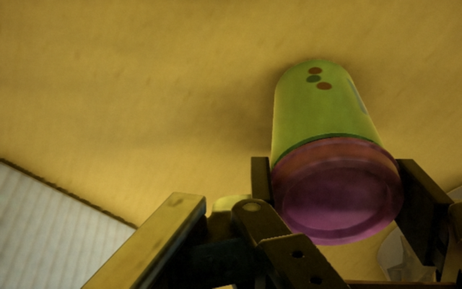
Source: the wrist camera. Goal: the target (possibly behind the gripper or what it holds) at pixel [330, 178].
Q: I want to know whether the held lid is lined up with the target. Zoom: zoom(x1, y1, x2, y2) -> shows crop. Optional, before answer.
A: zoom(220, 69, 440, 289)
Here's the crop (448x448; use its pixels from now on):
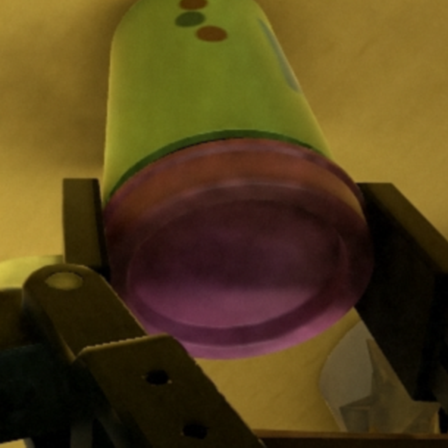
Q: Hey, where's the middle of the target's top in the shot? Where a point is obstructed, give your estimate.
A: [223, 222]
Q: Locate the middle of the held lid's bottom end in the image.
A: [227, 240]
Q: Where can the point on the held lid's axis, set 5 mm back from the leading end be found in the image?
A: [232, 261]
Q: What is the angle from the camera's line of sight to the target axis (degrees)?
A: 47°
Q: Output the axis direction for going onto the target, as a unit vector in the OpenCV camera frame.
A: [0.03, -0.67, 0.74]
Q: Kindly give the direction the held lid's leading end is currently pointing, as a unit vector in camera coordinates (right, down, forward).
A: [0.02, -0.65, 0.76]
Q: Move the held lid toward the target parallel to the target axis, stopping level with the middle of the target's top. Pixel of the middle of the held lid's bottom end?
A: [225, 229]
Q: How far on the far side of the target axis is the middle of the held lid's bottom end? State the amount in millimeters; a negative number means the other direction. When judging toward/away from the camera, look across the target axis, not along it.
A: +2
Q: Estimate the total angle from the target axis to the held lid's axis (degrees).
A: 1°
